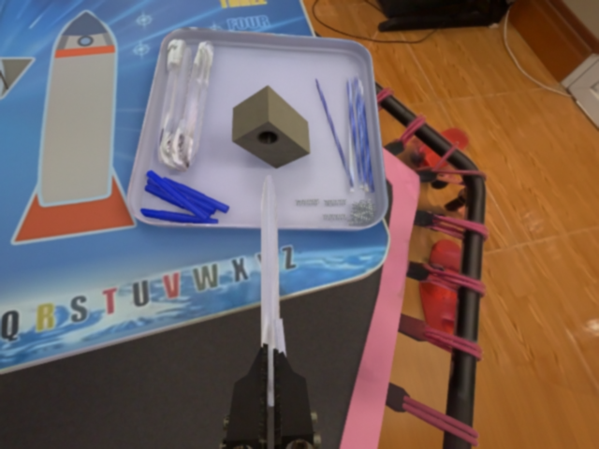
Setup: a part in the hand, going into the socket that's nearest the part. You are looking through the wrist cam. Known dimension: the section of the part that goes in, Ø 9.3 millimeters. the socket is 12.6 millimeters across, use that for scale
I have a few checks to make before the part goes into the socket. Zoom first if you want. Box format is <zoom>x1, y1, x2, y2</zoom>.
<zoom>210, 80, 360, 230</zoom>
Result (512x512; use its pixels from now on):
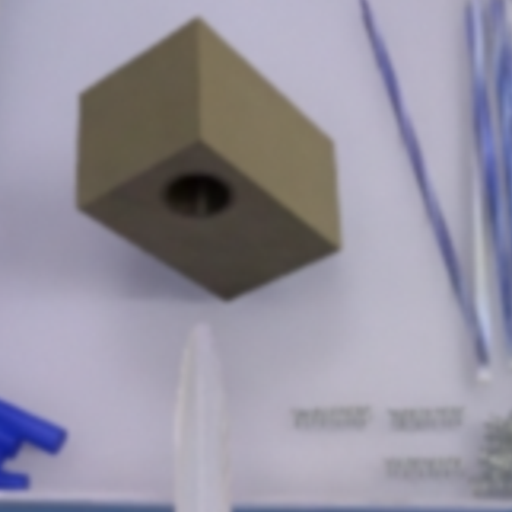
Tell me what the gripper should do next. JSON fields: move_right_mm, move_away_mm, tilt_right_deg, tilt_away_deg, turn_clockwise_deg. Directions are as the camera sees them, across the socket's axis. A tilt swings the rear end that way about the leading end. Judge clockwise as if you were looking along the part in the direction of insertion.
{"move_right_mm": -0.1, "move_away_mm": 1.5, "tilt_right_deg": 0, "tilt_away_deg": -1, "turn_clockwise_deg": 0}
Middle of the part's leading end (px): [201, 328]
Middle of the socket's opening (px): [198, 195]
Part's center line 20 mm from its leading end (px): [202, 425]
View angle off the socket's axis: 53°
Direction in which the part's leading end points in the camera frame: [-0.04, -0.94, 0.34]
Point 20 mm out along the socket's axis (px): [199, 281]
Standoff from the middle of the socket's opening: 31.0 mm
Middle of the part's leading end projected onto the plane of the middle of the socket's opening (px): [198, 190]
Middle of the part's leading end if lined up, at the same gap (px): [200, 332]
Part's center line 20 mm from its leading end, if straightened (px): [202, 425]
